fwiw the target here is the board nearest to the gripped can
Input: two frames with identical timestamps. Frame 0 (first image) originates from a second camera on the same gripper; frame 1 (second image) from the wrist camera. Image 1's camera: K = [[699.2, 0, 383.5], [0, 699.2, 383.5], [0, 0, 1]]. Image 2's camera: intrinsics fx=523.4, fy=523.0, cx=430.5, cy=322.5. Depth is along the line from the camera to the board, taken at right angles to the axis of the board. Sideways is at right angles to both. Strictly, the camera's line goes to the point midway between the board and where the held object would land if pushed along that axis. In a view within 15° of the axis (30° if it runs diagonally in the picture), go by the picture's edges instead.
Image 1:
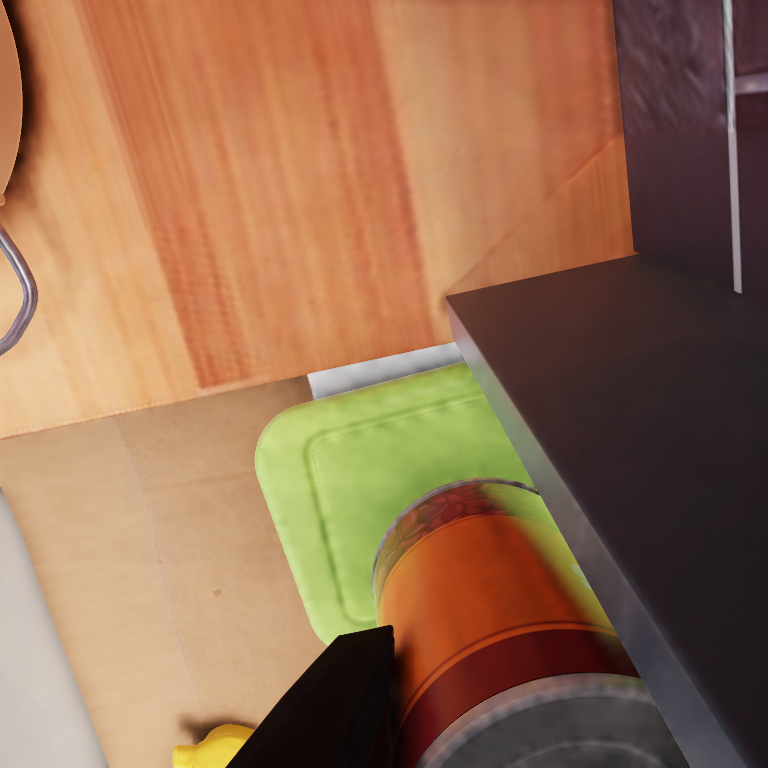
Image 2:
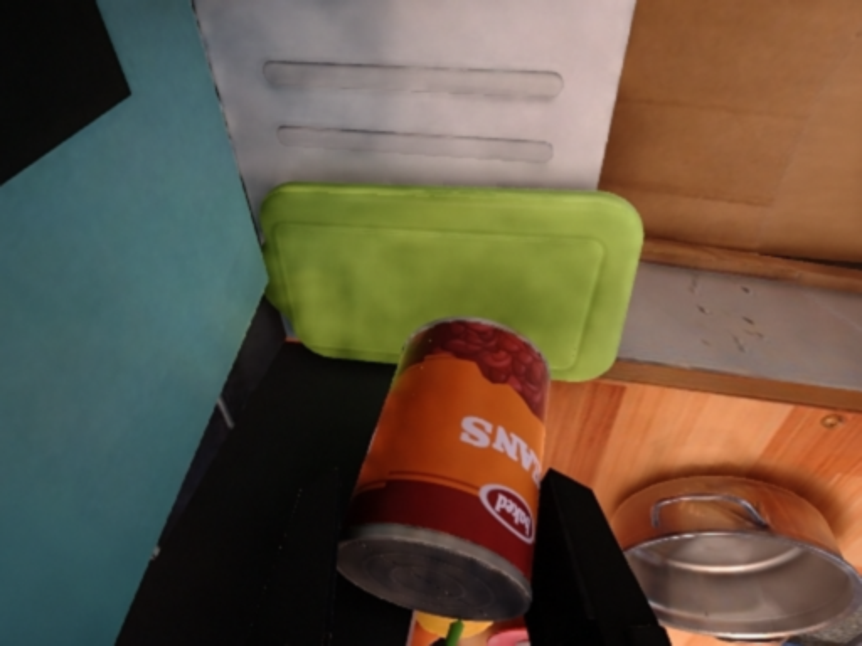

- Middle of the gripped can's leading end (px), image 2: (474, 369)
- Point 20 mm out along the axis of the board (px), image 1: (560, 538)
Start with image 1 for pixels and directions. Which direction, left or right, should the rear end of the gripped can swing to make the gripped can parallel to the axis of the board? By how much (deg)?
Left, 2 deg
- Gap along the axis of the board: 29 mm
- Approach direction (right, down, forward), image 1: [-0.05, -0.33, 0.94]
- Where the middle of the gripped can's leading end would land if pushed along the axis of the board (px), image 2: (486, 307)
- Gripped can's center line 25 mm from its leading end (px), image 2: (458, 441)
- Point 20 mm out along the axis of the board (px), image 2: (415, 337)
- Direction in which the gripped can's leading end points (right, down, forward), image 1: [-0.07, -0.27, 0.96]
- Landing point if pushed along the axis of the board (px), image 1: (457, 506)
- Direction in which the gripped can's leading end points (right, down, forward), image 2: [0.22, -0.70, 0.68]
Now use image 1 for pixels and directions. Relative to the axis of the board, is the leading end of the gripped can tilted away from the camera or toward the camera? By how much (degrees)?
Away, 3 deg
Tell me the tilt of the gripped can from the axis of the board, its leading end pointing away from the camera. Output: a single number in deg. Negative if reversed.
3
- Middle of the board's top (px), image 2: (428, 298)
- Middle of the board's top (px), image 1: (536, 494)
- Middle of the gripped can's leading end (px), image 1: (478, 575)
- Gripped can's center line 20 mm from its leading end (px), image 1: (500, 634)
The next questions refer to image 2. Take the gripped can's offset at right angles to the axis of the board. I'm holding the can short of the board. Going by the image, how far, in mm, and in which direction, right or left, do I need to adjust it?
20 mm, left
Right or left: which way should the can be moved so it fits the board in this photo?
left
